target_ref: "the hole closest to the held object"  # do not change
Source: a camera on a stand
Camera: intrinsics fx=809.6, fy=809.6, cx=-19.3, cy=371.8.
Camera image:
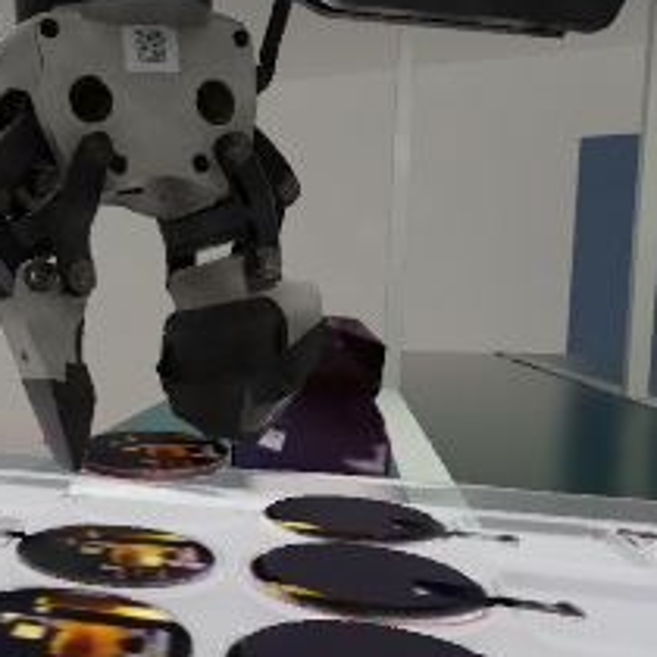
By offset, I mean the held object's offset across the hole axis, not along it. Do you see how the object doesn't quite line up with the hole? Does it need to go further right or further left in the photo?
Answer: It needs to go further right.
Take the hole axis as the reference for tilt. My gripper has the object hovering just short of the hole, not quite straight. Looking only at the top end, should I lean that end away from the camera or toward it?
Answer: Away from the camera.
